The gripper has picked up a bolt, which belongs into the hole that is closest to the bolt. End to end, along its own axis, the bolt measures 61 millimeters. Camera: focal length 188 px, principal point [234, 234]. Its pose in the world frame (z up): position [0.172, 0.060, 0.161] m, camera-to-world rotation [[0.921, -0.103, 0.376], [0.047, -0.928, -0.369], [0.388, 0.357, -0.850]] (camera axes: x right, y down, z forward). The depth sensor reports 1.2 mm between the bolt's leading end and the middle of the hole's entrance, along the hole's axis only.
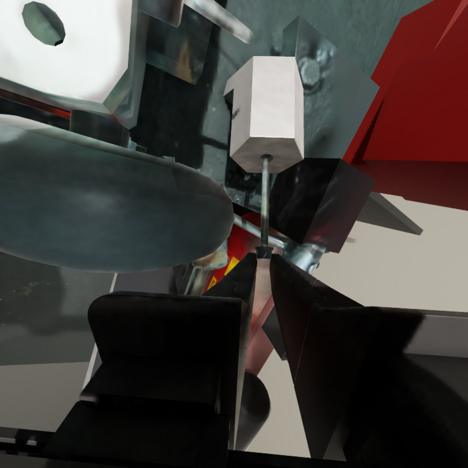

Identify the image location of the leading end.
[266, 159]

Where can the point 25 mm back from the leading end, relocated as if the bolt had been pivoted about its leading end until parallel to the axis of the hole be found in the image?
[264, 198]

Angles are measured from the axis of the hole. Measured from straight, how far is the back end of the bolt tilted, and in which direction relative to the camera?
2°, toward the camera

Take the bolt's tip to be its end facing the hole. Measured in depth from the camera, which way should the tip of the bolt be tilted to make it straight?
Toward the camera

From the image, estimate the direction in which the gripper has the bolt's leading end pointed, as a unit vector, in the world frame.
[0.22, 0.84, -0.49]

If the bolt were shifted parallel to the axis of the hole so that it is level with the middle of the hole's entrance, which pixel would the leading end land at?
[266, 157]

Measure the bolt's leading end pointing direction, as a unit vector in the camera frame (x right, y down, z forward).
[0.05, -0.98, 0.19]

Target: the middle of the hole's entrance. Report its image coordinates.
[266, 158]

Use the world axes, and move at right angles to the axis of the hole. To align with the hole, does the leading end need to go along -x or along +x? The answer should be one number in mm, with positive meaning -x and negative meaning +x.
-0.3

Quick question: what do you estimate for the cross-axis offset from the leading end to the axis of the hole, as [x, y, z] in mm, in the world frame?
[0.3, -0.1, -0.1]
